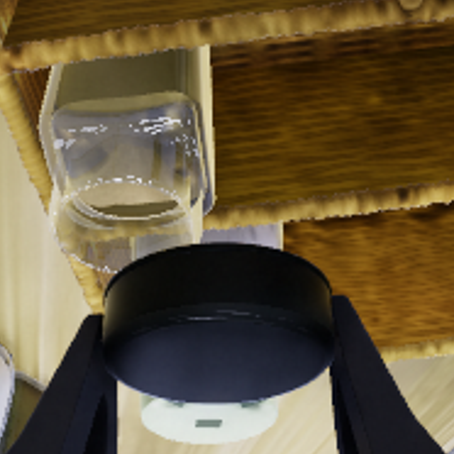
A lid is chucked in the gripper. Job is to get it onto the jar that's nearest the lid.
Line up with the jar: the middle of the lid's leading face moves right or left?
Left
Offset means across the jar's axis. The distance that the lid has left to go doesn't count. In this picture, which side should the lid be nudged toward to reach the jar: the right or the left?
It should be nudged toward the left.
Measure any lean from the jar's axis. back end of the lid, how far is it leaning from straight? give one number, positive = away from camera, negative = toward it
+6°
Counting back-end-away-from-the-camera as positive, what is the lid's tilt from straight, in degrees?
6 degrees
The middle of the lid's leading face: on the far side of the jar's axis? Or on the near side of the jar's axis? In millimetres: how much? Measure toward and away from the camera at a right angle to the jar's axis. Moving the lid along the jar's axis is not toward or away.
18.0 mm to the near side
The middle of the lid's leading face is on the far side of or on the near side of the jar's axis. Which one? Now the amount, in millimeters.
18.0 mm to the near side
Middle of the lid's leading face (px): [217, 303]
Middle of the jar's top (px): [124, 230]
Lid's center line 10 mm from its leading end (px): [218, 350]
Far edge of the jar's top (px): [126, 277]
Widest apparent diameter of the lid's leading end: 228 px
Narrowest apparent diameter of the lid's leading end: 109 px
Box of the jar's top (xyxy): [46, 175, 203, 276]
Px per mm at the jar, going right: 4.2
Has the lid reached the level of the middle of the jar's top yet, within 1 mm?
No
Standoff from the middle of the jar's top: 32.3 mm
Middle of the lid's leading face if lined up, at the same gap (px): [114, 346]
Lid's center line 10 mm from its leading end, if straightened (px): [218, 348]
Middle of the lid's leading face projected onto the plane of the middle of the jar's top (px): [214, 181]
